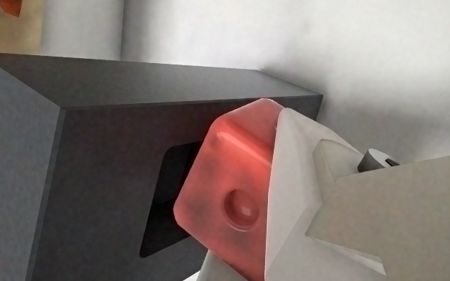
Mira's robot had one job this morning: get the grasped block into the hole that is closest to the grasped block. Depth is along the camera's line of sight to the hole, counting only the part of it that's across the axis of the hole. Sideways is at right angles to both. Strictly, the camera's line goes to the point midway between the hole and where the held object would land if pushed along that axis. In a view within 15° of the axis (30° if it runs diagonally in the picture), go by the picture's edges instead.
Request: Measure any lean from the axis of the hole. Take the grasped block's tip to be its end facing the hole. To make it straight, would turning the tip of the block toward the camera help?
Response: No

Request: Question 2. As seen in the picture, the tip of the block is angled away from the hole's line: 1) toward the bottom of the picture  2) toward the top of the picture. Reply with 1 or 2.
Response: 2

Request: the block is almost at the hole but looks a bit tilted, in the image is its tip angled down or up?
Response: its tip is angled up.

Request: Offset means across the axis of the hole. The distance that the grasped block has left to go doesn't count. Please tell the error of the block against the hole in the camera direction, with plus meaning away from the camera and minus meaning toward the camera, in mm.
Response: -10.0 mm

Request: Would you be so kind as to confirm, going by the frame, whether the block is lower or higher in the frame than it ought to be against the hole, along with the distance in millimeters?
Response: Higher, 13.9 mm

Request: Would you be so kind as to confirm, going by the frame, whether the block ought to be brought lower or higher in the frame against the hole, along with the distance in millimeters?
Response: Lower, 13.9 mm
